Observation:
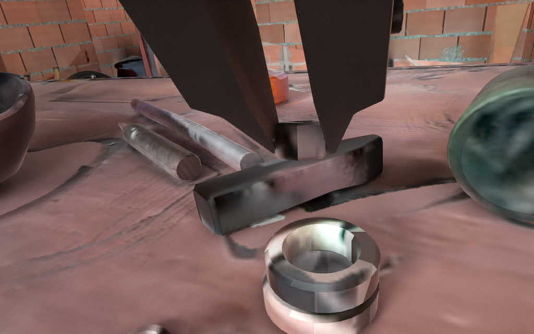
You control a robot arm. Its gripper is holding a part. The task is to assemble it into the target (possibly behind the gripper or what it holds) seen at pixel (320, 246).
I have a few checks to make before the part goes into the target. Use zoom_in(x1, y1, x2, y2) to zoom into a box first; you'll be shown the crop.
zoom_in(160, 70, 410, 320)
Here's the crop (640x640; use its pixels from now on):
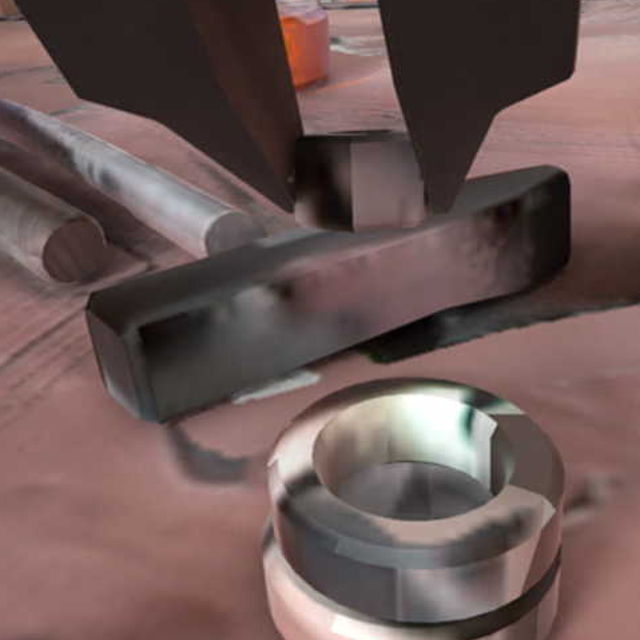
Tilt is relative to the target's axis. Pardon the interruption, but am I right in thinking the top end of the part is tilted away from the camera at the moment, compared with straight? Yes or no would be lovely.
Yes
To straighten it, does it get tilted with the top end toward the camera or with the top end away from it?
Top toward
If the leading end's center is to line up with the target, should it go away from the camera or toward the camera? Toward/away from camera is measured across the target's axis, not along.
away
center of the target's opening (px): (412, 451)
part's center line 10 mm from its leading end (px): (361, 131)
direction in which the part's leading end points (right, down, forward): [0.04, 0.98, 0.17]
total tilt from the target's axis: 15 degrees
